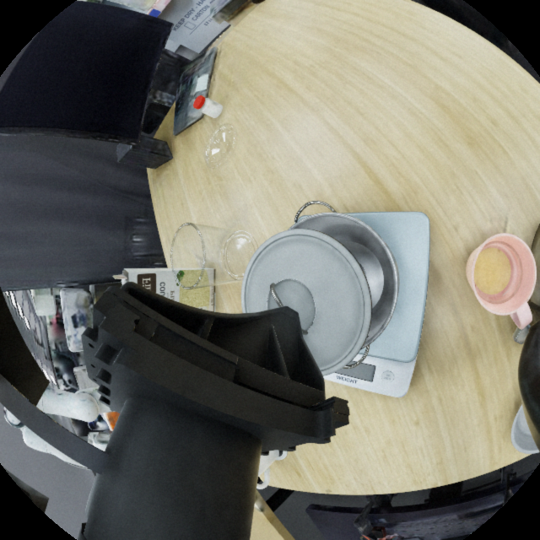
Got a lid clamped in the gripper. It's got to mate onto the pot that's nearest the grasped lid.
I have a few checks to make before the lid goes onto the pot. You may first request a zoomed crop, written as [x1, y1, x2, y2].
[190, 120, 490, 420]
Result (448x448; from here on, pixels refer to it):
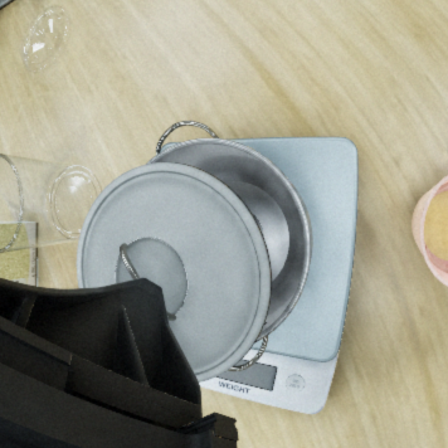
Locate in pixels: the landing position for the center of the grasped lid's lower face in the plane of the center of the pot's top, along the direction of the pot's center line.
(175, 272)
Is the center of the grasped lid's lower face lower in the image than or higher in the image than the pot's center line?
Lower
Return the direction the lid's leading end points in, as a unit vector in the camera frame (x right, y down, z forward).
[0.63, -0.04, 0.78]
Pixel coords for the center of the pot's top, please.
(200, 247)
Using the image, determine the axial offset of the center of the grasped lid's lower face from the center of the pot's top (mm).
16.4
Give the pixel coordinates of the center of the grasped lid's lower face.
(161, 277)
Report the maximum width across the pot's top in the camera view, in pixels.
216
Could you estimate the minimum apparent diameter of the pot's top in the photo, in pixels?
195
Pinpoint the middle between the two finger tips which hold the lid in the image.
(146, 286)
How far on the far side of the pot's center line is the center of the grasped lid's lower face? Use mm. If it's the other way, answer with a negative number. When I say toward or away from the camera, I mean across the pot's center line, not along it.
19.3
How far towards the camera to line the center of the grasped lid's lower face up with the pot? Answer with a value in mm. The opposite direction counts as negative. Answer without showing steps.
19.3
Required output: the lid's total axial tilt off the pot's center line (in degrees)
1
